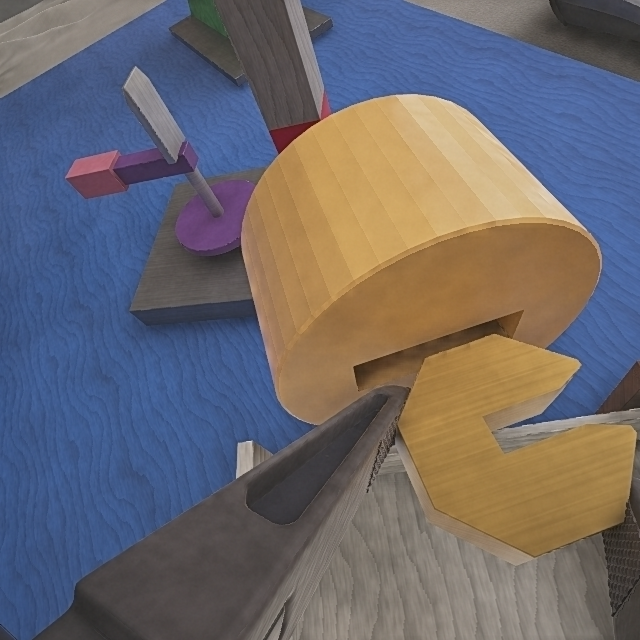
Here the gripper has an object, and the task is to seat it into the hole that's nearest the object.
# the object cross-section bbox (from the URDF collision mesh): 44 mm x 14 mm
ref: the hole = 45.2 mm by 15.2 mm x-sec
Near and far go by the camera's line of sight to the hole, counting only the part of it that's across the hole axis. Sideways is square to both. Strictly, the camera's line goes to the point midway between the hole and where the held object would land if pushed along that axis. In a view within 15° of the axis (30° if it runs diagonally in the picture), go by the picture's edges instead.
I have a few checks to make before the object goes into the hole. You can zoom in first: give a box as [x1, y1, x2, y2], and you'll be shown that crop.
[270, 270, 640, 640]
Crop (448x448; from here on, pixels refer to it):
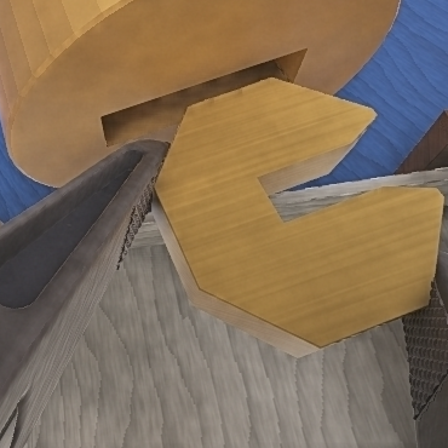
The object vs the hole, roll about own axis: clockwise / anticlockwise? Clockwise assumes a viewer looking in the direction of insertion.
Clockwise
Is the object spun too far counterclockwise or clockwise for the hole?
Clockwise
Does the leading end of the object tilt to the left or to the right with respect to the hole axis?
Left
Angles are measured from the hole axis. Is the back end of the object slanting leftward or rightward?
It slants rightward.
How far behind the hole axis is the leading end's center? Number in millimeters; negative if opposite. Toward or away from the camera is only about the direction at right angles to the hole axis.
-0.8
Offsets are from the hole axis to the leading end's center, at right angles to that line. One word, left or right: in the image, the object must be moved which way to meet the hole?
left
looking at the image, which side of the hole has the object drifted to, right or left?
right
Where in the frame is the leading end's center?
(225,108)
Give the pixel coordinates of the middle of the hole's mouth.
(202,100)
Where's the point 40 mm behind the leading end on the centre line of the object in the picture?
(344,307)
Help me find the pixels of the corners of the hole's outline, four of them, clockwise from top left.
(100,116), (308,47), (292,85), (106,147)
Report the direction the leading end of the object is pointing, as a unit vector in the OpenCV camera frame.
[-0.30, -0.75, 0.59]
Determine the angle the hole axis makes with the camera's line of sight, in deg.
65.1 degrees
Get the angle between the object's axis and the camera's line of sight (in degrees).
66.6 degrees
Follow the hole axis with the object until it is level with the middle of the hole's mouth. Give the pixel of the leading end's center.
(215,91)
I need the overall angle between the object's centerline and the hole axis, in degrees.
1.9 degrees
